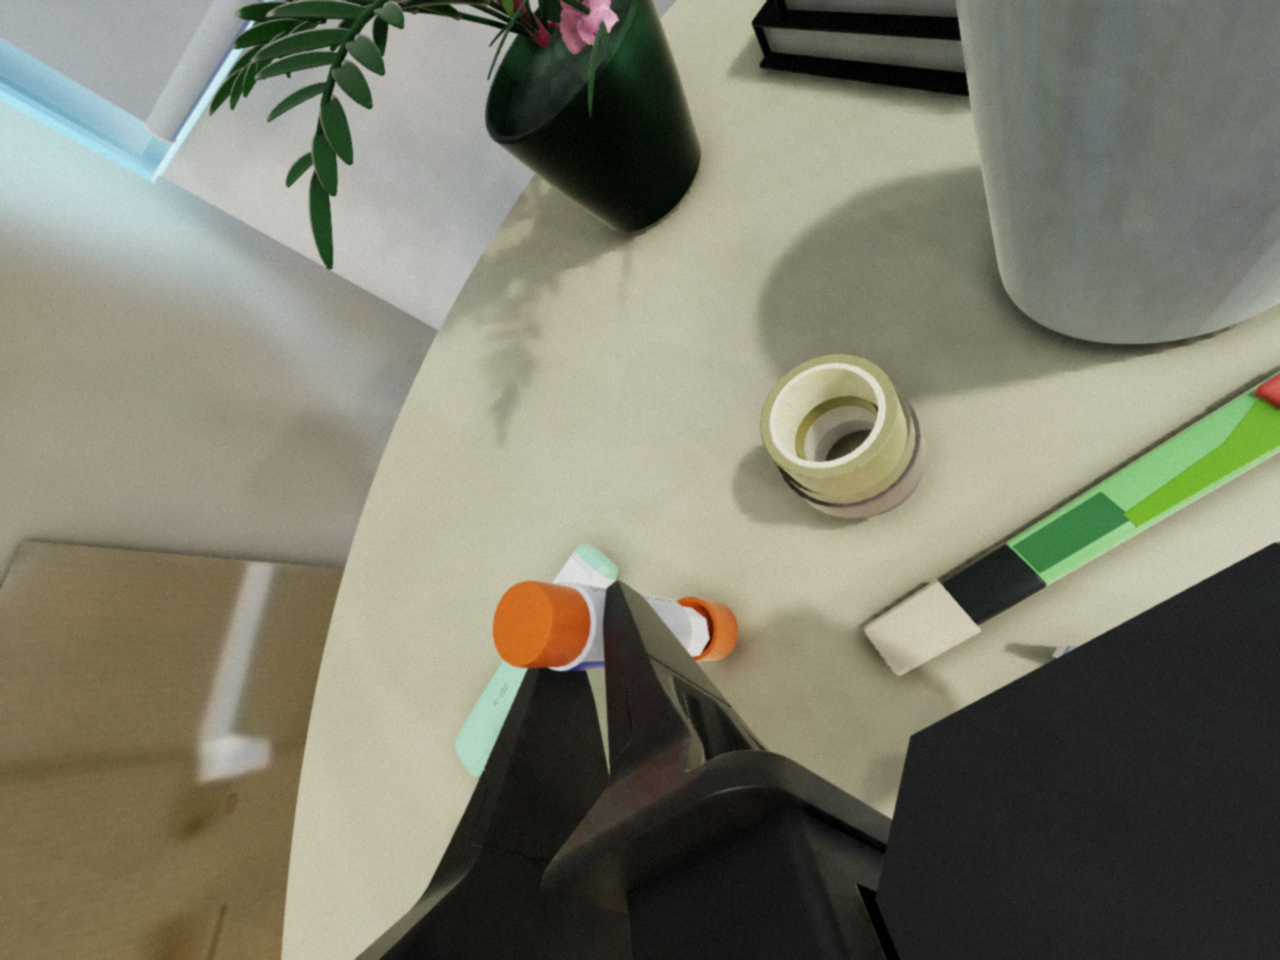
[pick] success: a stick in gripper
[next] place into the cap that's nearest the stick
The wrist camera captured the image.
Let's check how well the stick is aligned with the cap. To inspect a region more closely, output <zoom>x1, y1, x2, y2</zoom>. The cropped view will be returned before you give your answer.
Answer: <zoom>630, 590, 730, 690</zoom>
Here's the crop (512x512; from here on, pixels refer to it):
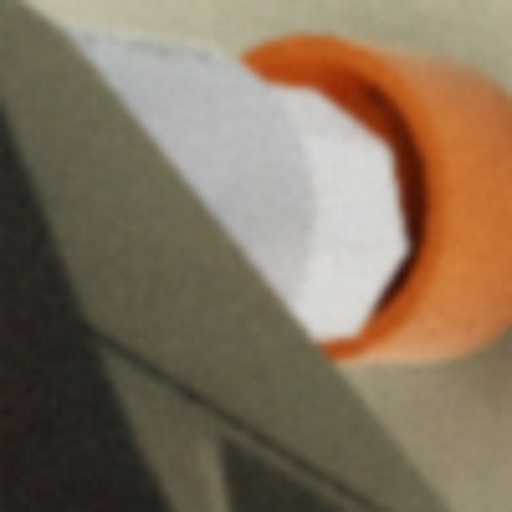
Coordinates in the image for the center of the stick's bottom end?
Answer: (292, 219)
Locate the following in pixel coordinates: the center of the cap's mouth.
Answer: (305, 196)
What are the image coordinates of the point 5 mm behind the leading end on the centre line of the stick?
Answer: (257, 217)
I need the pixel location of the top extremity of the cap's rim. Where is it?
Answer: (309, 56)
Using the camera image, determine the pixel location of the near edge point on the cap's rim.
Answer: (429, 204)
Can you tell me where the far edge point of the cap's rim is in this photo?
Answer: (187, 189)
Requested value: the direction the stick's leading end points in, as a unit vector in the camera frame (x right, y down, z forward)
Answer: [0.54, 0.27, 0.80]
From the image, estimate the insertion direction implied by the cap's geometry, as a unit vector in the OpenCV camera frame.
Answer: [0.55, 0.27, 0.79]
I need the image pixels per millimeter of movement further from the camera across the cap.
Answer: 13.1
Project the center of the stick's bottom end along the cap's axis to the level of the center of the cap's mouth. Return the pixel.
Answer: (310, 220)
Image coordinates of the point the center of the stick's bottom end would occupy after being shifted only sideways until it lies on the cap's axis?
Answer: (287, 195)
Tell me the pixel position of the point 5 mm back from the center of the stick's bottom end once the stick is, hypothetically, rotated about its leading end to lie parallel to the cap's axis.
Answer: (256, 217)
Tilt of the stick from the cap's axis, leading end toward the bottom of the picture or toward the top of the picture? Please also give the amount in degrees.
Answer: 0 degrees
